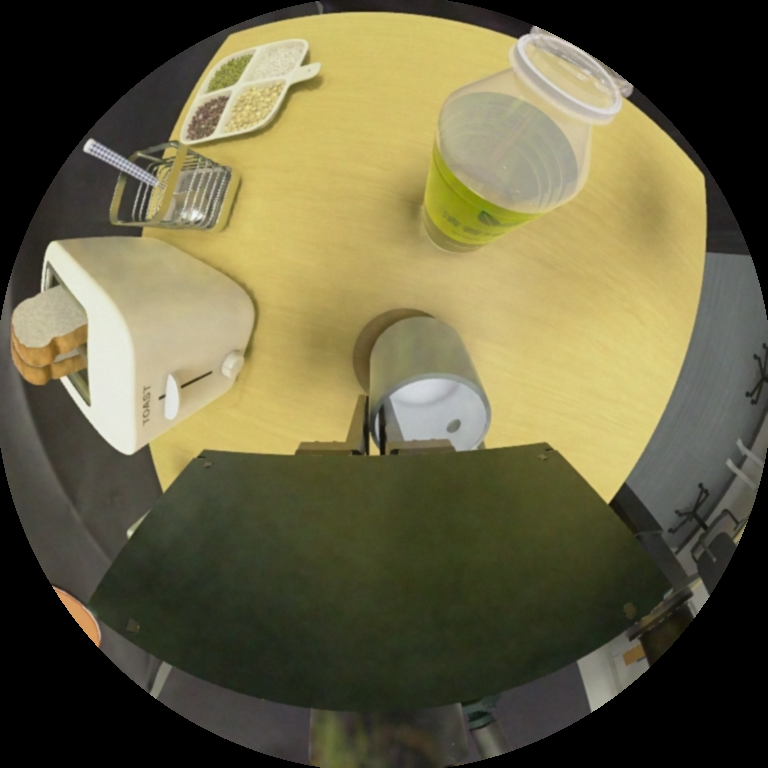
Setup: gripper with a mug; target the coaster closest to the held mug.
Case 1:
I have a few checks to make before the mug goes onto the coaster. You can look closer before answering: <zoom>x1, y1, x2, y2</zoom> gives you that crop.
<zoom>320, 240, 540, 460</zoom>
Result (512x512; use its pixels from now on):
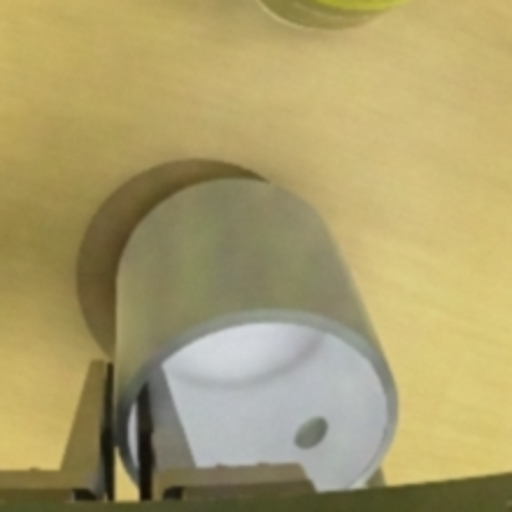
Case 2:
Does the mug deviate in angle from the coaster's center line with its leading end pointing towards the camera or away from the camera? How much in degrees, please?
Towards, 11°
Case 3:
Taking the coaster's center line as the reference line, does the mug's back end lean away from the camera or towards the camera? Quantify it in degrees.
Away, 11°
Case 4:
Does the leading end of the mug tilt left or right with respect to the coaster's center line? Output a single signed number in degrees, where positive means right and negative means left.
-3
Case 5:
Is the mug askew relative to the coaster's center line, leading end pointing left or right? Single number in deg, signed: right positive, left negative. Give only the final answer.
-3
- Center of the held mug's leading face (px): (232, 286)
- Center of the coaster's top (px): (197, 283)
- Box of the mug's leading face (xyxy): [118, 178, 343, 379]
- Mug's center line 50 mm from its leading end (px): (245, 357)
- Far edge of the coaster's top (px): (202, 396)
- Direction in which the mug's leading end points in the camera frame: [0.03, -0.52, 0.85]
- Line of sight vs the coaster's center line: 15°
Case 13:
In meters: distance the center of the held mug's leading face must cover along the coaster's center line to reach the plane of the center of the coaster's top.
Can't tell exactly at this size: about 0.0000 to 0.0180 m. A closer look would help.
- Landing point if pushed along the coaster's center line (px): (231, 279)
